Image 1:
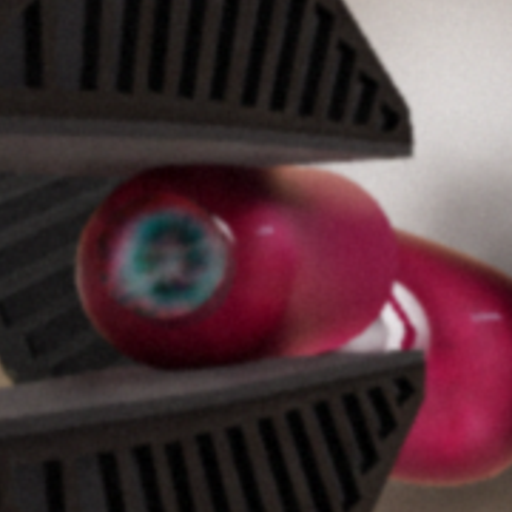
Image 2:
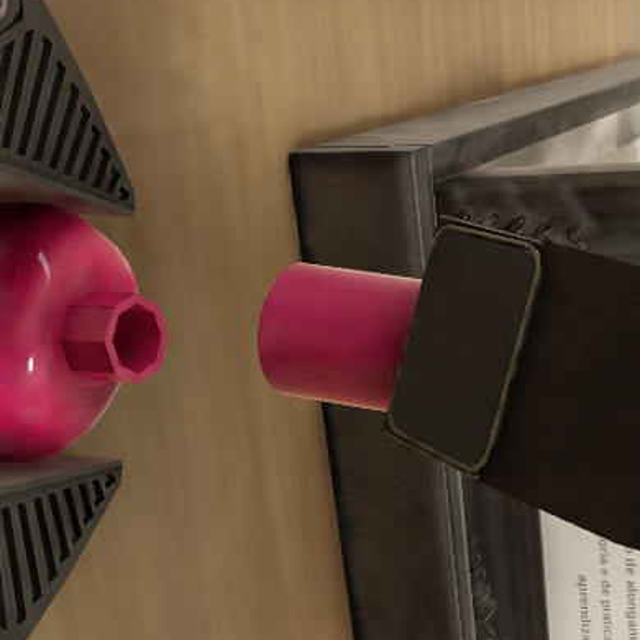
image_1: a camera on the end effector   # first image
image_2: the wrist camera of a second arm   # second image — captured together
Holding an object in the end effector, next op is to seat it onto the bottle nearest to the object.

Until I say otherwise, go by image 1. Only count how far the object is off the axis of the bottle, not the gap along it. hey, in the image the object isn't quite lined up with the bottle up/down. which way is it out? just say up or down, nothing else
up
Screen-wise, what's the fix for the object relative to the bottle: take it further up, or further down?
Take it further down on the screen.
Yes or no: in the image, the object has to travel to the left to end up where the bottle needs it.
Yes
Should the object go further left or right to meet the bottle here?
left
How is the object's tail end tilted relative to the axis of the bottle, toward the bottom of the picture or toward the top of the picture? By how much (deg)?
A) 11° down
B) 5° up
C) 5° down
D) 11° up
C
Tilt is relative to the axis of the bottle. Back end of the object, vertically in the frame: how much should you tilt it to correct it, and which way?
5°, up
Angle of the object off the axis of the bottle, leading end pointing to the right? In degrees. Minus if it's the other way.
5
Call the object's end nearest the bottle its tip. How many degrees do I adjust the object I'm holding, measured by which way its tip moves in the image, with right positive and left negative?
-5°
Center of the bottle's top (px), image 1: [339, 338]
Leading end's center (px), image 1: [303, 260]
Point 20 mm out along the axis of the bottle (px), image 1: [301, 331]
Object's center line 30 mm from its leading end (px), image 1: [198, 266]
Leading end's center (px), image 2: [290, 328]
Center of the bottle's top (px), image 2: [137, 338]
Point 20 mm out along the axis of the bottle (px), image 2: [248, 345]
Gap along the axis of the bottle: 31.1 mm
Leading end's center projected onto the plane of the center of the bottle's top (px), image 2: [109, 319]
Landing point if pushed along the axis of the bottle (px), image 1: [361, 280]
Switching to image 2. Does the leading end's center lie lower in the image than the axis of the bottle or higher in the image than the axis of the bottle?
Higher
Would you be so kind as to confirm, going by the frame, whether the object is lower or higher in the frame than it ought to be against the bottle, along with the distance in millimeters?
Higher, 2.6 mm
